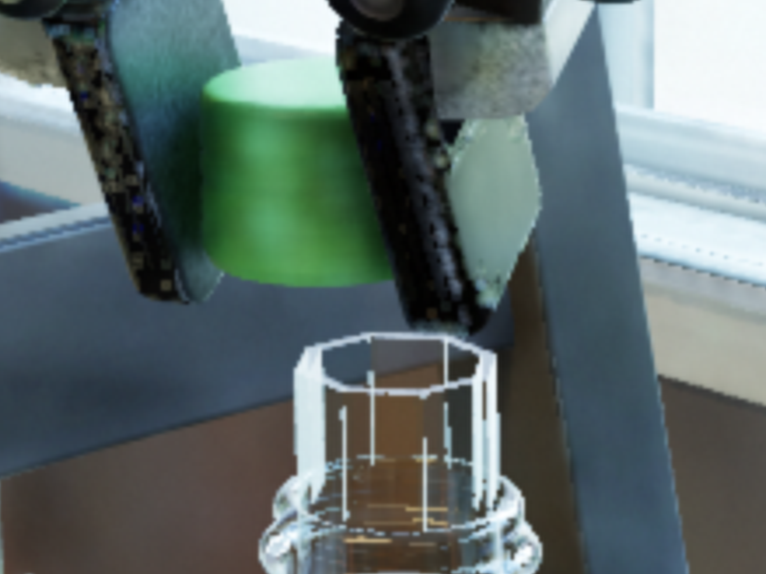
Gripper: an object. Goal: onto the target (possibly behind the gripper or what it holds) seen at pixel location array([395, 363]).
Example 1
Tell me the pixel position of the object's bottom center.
(328, 251)
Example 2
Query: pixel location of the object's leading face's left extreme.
(202, 254)
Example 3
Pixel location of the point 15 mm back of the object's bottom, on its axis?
(324, 106)
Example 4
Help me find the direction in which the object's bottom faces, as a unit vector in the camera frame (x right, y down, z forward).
[0.06, 0.97, 0.23]
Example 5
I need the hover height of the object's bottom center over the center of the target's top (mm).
10.2 mm
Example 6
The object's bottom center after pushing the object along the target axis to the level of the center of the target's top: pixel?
(331, 348)
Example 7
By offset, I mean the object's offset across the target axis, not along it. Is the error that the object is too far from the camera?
Yes
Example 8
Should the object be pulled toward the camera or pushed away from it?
pulled
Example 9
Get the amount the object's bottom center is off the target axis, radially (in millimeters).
8.1 mm
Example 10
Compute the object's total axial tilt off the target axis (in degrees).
1°
